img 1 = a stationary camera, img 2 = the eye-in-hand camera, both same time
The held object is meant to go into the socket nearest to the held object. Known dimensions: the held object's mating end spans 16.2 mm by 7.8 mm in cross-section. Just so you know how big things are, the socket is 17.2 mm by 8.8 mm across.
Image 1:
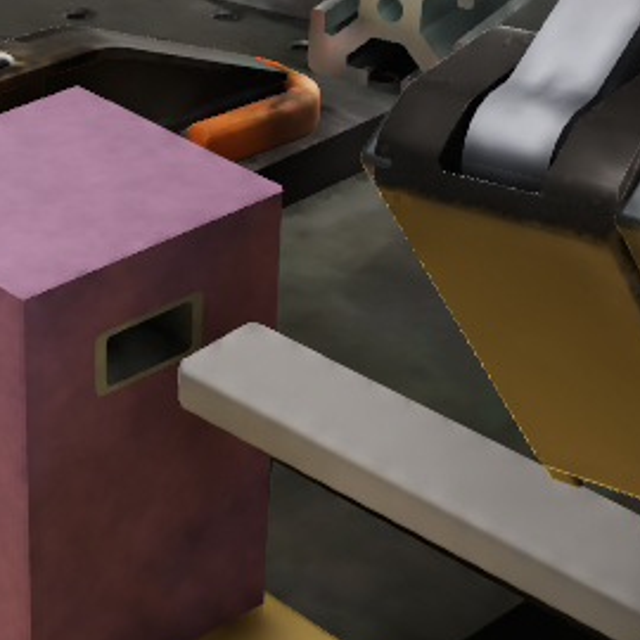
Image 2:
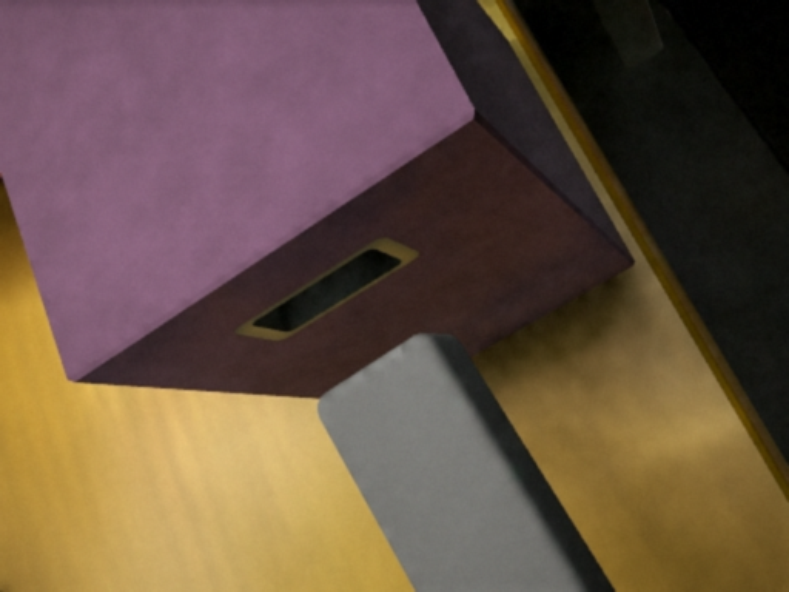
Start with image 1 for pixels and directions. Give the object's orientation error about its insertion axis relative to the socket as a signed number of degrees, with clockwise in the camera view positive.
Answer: -5°

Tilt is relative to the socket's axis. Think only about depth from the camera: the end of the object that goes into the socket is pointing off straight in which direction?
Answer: Toward the camera

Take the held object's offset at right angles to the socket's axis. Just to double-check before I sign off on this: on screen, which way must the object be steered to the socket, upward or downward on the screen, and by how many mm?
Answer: Downward, 2.3 mm

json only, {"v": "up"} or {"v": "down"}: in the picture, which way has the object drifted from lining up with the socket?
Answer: {"v": "up"}

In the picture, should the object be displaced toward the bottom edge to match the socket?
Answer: Yes

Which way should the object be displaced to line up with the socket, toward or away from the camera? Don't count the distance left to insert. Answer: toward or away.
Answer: toward

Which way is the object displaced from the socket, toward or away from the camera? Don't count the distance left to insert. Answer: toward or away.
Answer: away

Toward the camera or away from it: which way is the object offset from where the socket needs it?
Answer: Away
